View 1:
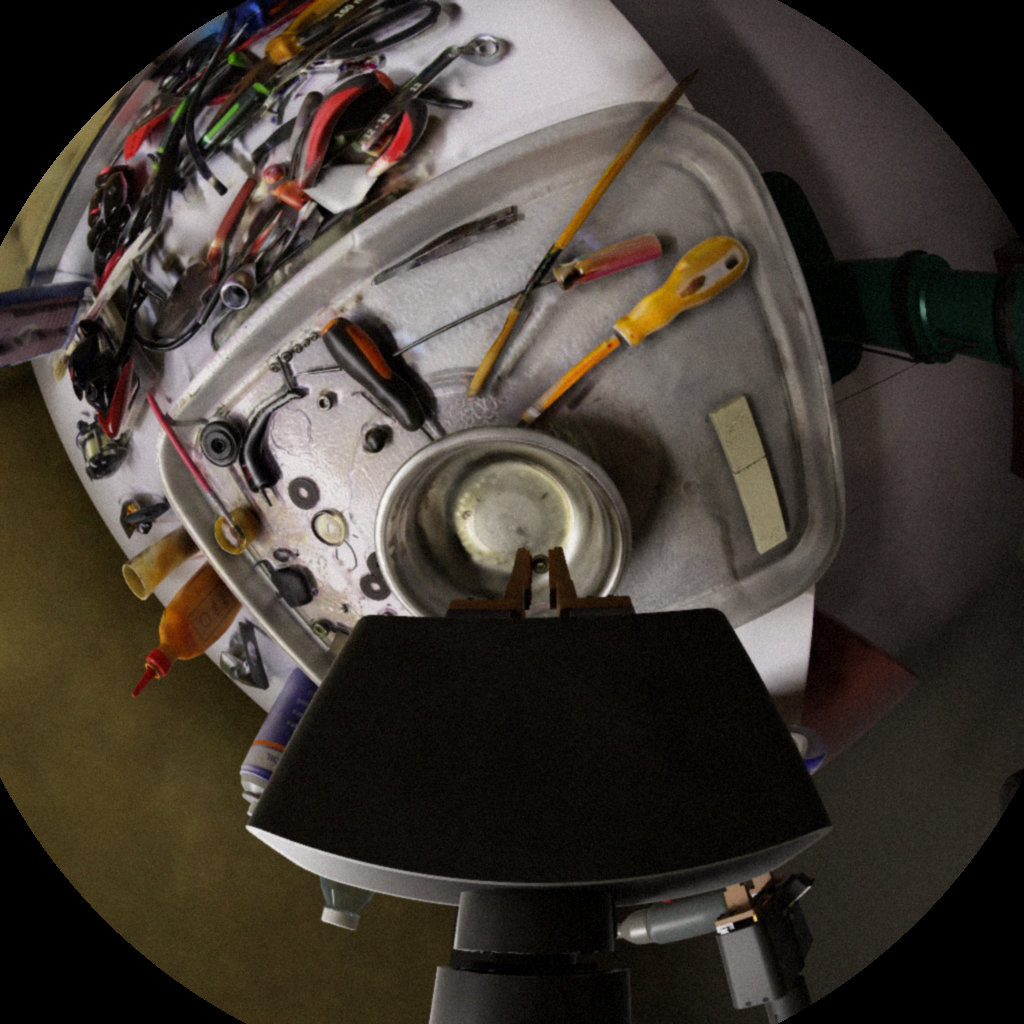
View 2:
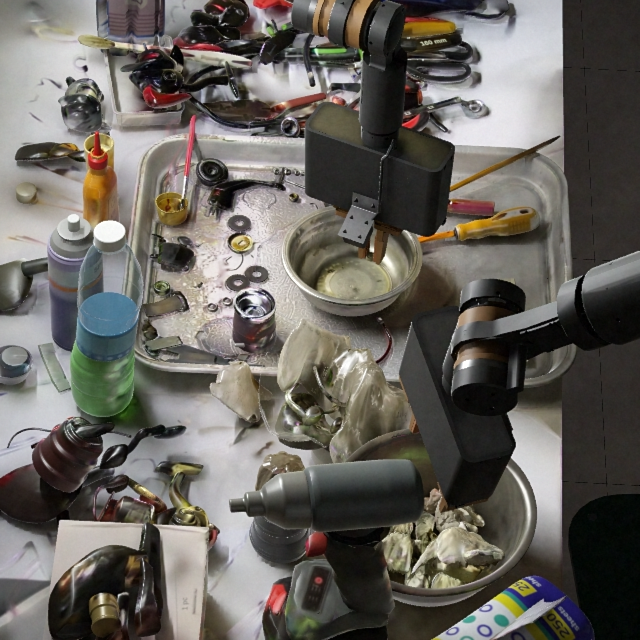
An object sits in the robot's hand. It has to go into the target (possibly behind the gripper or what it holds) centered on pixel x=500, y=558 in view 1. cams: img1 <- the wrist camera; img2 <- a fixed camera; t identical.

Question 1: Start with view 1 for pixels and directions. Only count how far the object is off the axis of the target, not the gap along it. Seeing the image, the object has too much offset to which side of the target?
The right
